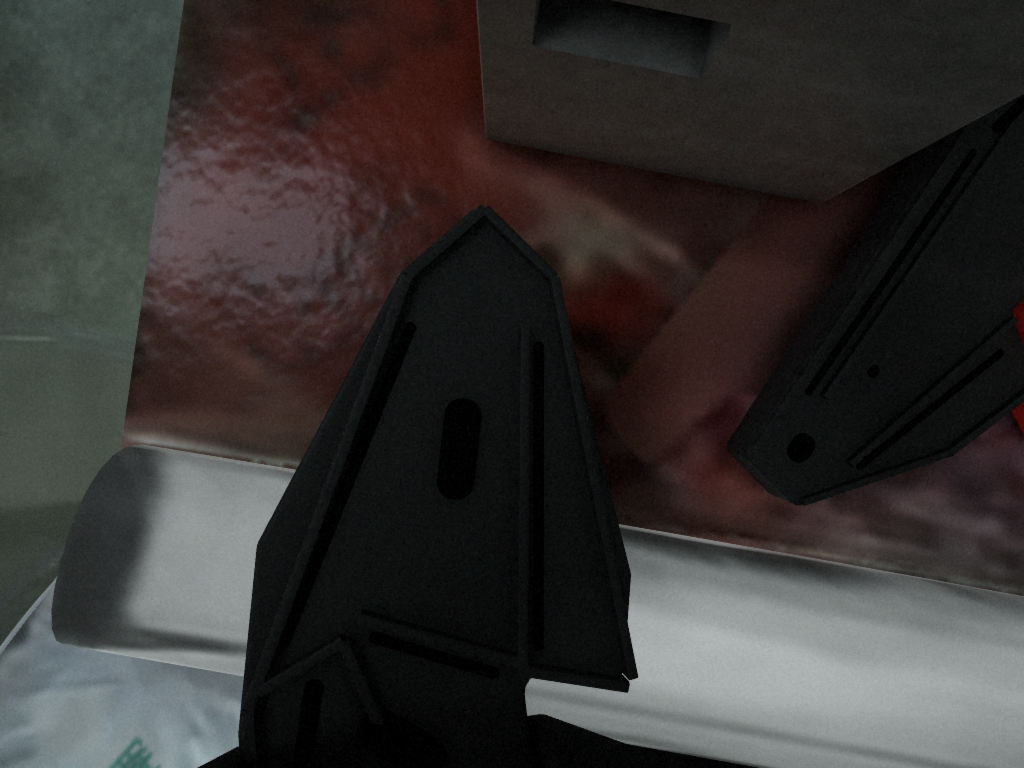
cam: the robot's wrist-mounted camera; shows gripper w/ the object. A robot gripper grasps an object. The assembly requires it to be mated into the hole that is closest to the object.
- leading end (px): (480, 217)
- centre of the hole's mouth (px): (625, 36)
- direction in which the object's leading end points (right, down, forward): [0.08, -1.00, 0.05]
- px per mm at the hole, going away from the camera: 4.8
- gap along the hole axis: 25.1 mm
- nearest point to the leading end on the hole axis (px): (588, 235)
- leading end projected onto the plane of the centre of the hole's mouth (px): (516, 22)
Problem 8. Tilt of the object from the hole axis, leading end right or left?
left
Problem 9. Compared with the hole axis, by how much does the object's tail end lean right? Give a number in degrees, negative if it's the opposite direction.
6
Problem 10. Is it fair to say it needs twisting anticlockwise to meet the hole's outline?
Yes
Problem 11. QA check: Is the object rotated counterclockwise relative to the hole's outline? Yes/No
No
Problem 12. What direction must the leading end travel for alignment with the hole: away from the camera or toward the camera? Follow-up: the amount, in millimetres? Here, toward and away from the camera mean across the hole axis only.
toward, 1.6 mm
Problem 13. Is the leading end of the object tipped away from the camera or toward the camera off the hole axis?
away
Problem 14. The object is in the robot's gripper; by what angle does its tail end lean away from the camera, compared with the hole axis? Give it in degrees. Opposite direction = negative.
-4
